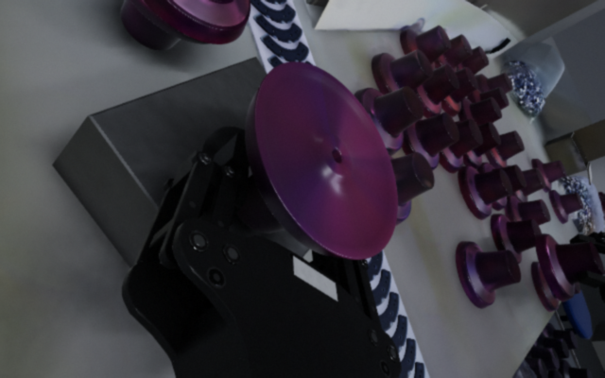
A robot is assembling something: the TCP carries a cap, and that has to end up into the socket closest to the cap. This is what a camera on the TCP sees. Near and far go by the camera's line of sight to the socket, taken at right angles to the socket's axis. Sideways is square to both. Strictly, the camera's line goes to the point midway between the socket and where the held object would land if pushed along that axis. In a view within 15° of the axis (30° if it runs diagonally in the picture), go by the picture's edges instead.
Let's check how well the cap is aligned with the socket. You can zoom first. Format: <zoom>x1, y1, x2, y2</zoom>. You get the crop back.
<zoom>120, 40, 410, 330</zoom>
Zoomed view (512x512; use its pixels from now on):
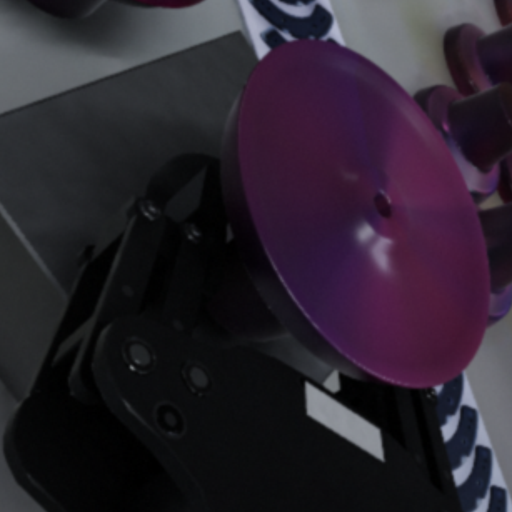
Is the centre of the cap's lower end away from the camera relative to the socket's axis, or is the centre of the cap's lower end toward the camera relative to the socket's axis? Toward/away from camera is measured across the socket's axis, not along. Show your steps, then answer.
Leading end at [248, 273], socket at [217, 227]
Gap along the axis ≈ 16.0 mm
Pushed straight in, it lands at [212, 292]
Its miss has a component of 37.1 px toward the camera
Scale that way ≈ 2.69 px/mm
Offset = 37.1 / 2.69 = 13.8 mm
Final answer: toward
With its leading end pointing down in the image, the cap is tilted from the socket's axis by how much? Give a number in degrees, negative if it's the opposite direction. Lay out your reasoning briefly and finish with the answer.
Leading end at [248, 273]
30 mm back along its center line: [330, 232]
If it were straight, that would be at [328, 231]
The difference has a component of 1.6 px down in the image
At about 4.36 px/mm, that's 1.6 / 4.36 = 0.4 mm
Its rear end leans asin(0.4 / 30) = 1° that way, so its leading end points up in the image
Final answer: -1
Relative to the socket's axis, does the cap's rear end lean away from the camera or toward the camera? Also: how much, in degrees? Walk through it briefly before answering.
Leading end at [248, 273]
30 mm back along its center line: [330, 232]
If it were straight, that would be at [328, 231]
The difference has a component of 1.3 px away from the camera
At about 2.74 px/mm, that's 1.3 / 2.74 = 0.5 mm
Its rear end leans asin(0.5 / 30) = 1° that way, so its leading end points toward the camera
Final answer: away, 1 degree
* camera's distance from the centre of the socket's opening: 20.1 cm
